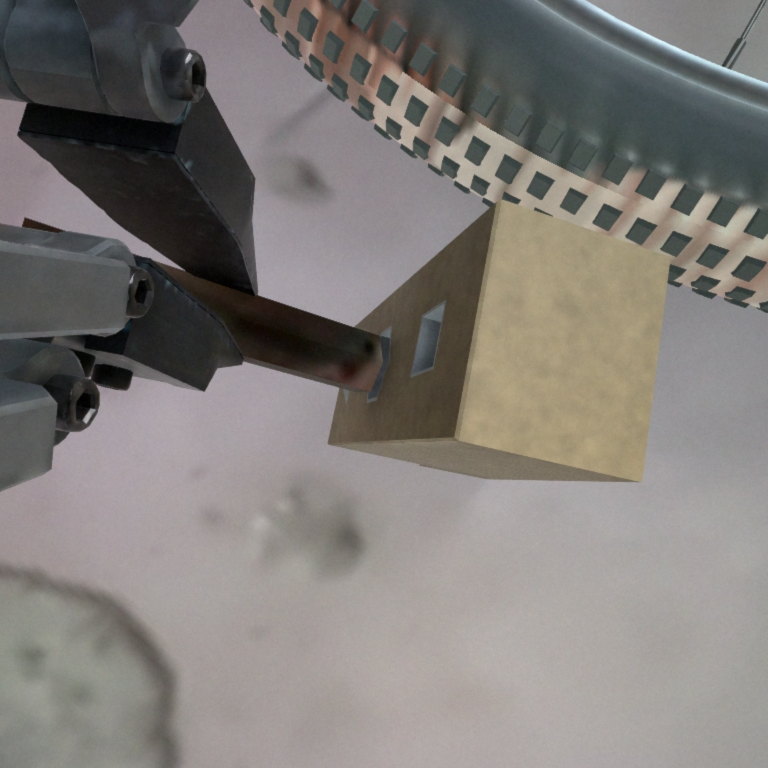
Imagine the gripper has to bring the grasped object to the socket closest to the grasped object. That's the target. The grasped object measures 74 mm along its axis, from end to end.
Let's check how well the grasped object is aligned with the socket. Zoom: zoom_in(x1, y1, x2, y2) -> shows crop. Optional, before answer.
zoom_in(180, 250, 420, 490)
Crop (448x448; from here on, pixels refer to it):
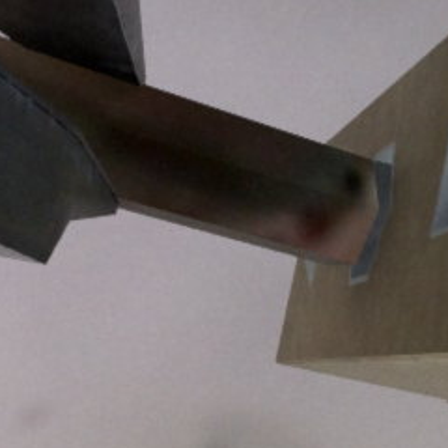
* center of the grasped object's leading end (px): (351, 213)
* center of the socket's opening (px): (371, 214)
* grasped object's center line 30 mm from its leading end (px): (126, 154)
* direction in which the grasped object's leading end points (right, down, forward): [0.85, 0.21, 0.49]
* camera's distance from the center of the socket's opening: 14.3 cm
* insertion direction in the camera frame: [0.94, 0.23, 0.24]
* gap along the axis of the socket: 2.6 mm
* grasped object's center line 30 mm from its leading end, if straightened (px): (117, 154)
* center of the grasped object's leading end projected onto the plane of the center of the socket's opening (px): (370, 218)

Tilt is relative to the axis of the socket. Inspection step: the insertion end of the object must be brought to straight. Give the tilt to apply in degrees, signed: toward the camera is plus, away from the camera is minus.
15.3°

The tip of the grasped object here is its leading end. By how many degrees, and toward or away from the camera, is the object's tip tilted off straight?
15.3 degrees, away from the camera.

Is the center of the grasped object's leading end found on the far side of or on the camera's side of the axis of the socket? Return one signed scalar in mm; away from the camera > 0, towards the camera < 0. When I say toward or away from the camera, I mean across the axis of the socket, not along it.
-0.1

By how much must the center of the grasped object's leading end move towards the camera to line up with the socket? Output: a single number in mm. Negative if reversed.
-0.1
